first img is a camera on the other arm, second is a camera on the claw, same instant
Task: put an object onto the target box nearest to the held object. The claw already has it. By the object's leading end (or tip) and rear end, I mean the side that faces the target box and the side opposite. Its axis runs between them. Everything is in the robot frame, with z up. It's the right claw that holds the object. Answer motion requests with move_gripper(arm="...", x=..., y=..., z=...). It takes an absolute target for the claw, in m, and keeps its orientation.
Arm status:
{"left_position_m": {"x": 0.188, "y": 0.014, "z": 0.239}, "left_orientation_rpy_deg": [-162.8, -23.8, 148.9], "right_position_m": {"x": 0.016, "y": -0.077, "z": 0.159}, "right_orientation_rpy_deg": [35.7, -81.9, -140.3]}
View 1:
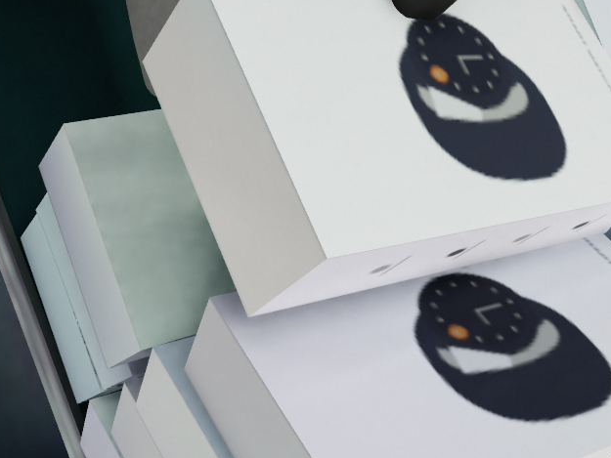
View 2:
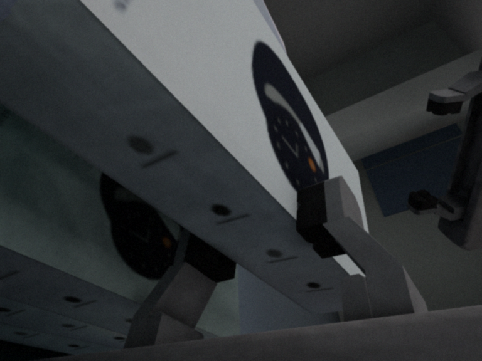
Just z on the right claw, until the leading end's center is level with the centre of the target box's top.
move_gripper(arm="right", x=0.016, y=-0.077, z=0.115)

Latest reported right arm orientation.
[35.7, -81.9, -140.3]

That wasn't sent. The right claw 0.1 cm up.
move_gripper(arm="right", x=0.016, y=-0.077, z=0.160)
